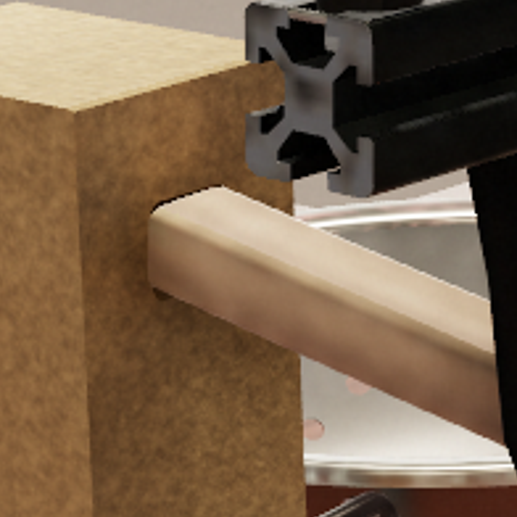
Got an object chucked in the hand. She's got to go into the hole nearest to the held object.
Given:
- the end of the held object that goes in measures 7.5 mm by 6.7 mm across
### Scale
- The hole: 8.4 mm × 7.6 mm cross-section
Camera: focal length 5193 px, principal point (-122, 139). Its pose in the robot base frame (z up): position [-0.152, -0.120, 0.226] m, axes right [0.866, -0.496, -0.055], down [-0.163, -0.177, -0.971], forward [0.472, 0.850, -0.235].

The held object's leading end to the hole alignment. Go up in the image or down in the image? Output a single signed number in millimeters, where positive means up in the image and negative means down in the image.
0
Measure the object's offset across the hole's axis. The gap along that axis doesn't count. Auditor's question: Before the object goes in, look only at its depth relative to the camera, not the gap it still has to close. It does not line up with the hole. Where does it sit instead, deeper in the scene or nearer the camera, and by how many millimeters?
Nearer the camera, 2 mm
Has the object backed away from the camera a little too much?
No
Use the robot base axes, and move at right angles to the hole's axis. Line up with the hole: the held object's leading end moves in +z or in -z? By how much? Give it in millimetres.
-z, 1 mm
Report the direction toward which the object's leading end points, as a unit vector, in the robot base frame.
[-0.21, 0.97, 0.16]
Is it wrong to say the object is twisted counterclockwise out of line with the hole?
No
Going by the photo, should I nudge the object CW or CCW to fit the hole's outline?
Nudge it 4.7° CW.
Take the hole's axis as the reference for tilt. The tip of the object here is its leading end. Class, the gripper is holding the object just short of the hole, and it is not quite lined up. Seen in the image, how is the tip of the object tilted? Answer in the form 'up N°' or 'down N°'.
up 8.7°
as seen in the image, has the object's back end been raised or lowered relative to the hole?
it's been lowered.
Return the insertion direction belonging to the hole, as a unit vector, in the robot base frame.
[-0.22, 0.98, 0.00]
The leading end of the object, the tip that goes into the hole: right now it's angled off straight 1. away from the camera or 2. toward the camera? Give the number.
2
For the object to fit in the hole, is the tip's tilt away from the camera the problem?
No
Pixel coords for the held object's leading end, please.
(180, 233)
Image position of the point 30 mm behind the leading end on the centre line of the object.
(481, 362)
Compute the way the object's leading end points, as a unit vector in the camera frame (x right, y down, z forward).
[-0.67, -0.29, 0.69]
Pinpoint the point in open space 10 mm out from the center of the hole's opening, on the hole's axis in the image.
(289, 262)
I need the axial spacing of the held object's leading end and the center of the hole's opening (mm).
1 mm
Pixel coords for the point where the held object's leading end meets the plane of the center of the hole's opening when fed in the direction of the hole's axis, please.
(172, 231)
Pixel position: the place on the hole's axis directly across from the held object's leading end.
(198, 243)
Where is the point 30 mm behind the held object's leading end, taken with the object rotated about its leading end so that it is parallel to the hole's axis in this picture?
(487, 297)
